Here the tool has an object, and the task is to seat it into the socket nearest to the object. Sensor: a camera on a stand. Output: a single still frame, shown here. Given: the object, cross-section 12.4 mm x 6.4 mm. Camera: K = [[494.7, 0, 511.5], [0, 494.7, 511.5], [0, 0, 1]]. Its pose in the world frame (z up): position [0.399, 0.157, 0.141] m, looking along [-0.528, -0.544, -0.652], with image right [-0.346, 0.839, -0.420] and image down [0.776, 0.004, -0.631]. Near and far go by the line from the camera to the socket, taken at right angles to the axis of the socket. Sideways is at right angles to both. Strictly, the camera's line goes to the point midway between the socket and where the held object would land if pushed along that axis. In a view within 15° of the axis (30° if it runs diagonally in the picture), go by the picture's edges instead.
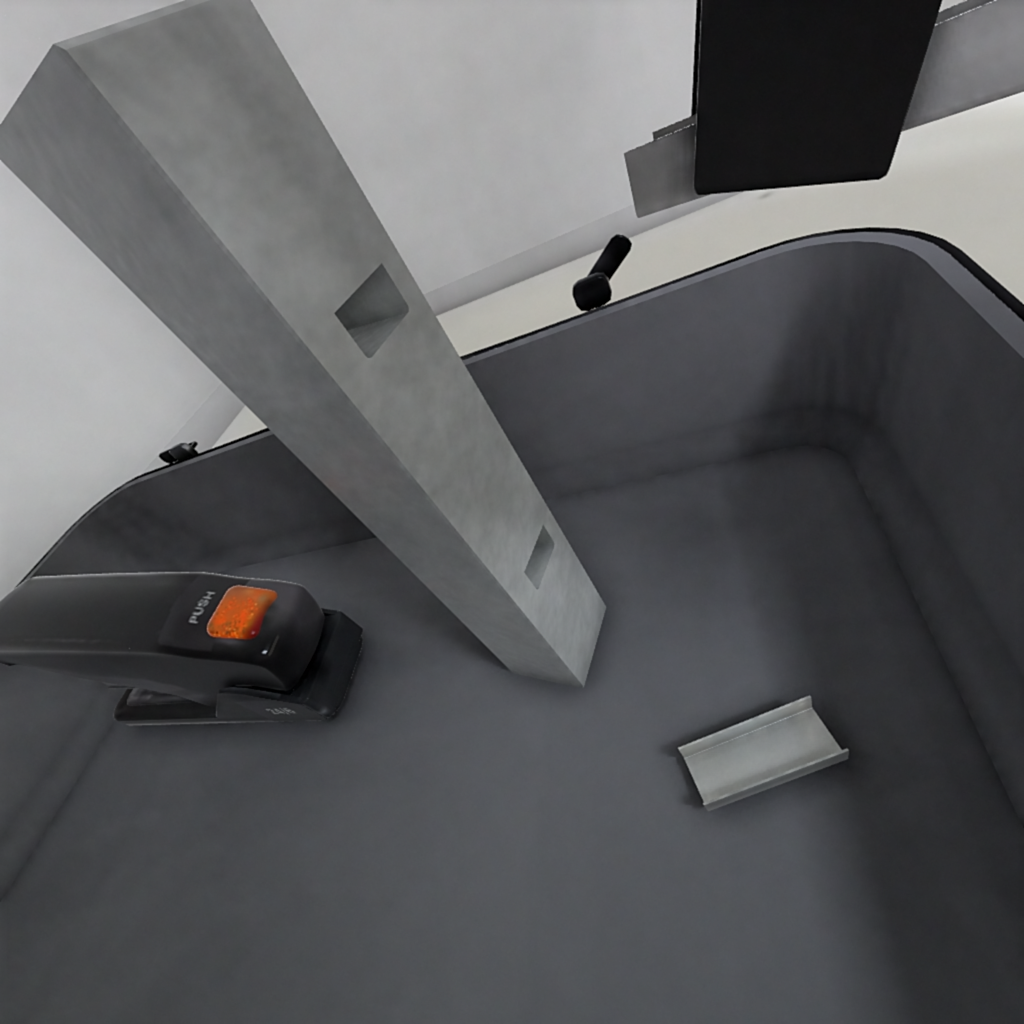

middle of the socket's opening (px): [375, 311]
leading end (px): [645, 174]
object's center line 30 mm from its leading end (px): [1007, 38]
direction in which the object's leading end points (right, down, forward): [-0.83, -0.01, 0.55]
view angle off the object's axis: 74°
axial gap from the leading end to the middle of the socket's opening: 43 mm
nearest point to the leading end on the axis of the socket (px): [640, 227]
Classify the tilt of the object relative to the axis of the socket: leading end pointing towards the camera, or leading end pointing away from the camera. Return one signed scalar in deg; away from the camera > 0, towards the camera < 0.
1
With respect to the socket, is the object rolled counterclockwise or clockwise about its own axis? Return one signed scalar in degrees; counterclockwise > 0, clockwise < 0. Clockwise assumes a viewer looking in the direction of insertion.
-10
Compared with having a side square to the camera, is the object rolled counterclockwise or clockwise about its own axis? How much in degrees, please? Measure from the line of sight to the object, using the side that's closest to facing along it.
counterclockwise, 6°
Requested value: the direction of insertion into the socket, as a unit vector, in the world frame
[0.00, -1.00, 0.00]
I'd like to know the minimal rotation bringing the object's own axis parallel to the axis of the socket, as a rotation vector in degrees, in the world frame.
[0, 0, 1]
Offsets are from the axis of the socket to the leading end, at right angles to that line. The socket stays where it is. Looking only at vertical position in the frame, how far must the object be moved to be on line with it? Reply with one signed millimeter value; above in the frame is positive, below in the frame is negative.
-5 mm
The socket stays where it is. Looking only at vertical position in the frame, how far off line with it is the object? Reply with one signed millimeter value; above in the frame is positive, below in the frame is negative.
+5 mm
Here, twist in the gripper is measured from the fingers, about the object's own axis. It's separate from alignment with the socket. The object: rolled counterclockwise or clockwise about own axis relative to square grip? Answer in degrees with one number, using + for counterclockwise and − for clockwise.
-8
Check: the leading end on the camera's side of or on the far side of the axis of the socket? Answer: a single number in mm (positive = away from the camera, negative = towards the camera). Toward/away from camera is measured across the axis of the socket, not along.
5
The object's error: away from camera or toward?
Away from the camera.
